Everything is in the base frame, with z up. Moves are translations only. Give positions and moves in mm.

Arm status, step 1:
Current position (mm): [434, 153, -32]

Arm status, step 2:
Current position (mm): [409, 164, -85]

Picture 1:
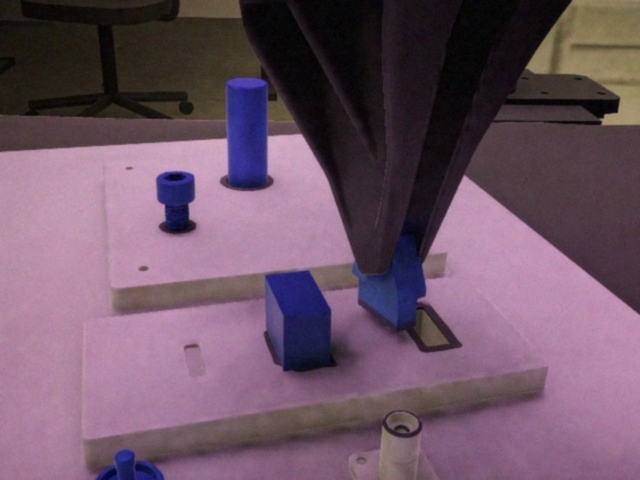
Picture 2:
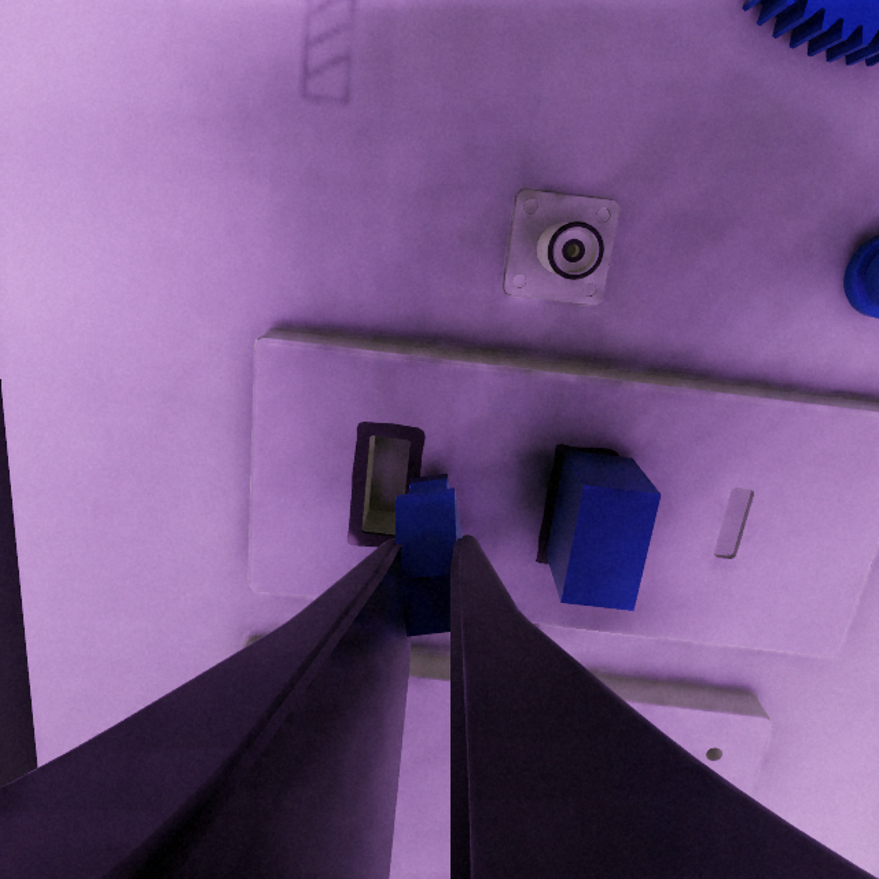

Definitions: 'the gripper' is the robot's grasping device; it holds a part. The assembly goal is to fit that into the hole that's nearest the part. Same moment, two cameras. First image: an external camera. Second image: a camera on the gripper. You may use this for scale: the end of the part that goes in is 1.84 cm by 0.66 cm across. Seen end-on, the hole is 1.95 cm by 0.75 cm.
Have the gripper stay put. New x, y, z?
[409, 164, -85]

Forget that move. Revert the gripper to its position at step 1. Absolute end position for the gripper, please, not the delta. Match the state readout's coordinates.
[434, 153, -32]
